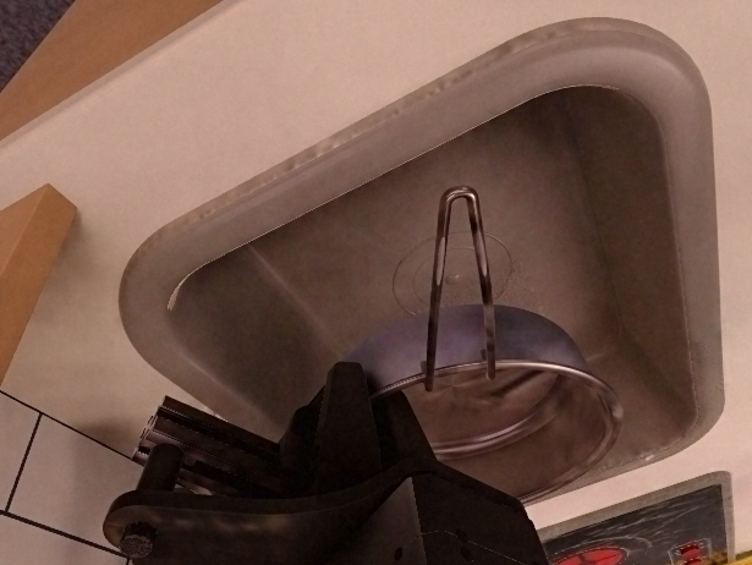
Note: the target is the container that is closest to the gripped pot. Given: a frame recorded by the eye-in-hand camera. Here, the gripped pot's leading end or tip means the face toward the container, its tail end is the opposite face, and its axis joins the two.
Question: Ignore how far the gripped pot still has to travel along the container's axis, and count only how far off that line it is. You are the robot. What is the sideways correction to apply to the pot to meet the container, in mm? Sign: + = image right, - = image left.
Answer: +11.6 mm
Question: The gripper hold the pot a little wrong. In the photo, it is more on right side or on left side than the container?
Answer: Left side
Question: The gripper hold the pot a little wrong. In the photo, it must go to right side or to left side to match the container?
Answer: Right side
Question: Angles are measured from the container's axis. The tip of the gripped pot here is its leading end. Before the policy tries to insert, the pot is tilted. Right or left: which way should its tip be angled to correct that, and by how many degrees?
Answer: Left, 2.1 degrees
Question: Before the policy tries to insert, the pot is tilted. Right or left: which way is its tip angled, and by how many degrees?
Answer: Right, 2.1 degrees
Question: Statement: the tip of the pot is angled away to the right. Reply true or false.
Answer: true
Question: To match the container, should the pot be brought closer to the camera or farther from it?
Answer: Farther
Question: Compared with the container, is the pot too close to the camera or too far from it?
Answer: Too close
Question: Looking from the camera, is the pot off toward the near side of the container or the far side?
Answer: Near side
